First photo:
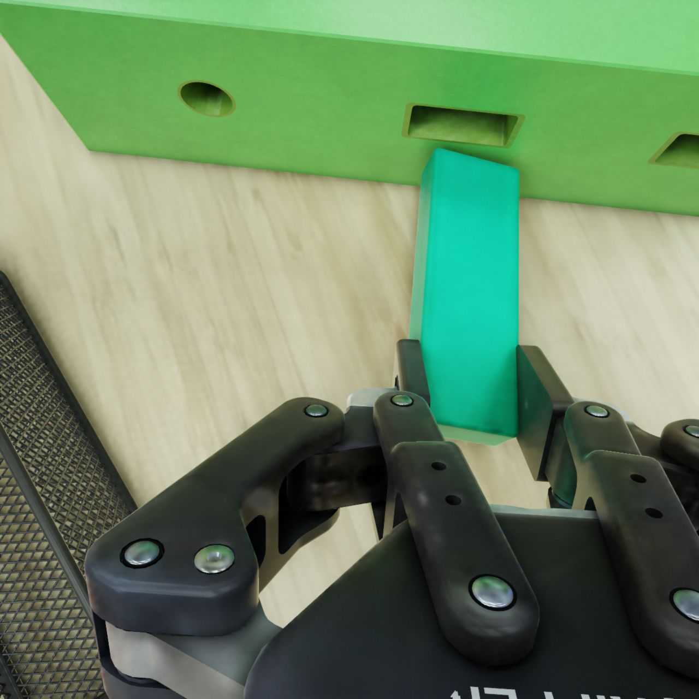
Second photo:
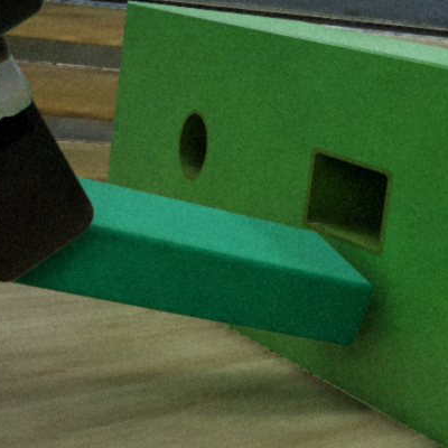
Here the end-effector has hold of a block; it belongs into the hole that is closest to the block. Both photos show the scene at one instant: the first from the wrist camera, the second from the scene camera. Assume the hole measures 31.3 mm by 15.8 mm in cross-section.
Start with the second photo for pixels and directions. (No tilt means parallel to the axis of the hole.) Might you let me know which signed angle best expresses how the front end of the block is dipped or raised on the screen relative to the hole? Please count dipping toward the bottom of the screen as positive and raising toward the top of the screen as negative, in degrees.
+9.1°
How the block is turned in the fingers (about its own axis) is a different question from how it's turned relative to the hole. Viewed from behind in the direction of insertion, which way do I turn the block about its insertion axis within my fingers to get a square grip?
Anticlockwise
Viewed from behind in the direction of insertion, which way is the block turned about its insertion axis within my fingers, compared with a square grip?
Clockwise
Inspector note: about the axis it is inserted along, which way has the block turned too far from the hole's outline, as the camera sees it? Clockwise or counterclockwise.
clockwise
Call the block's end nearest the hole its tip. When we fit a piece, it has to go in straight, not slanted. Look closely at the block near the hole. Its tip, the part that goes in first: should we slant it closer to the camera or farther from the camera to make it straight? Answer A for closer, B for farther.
A
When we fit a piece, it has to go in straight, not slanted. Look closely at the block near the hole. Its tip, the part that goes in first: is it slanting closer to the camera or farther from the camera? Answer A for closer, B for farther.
B
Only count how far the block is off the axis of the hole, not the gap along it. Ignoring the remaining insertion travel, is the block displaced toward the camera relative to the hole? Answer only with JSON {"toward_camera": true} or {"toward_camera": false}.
{"toward_camera": true}
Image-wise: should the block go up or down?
Up
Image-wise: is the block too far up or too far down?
Too far down
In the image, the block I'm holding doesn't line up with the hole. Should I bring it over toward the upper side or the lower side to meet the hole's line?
upper
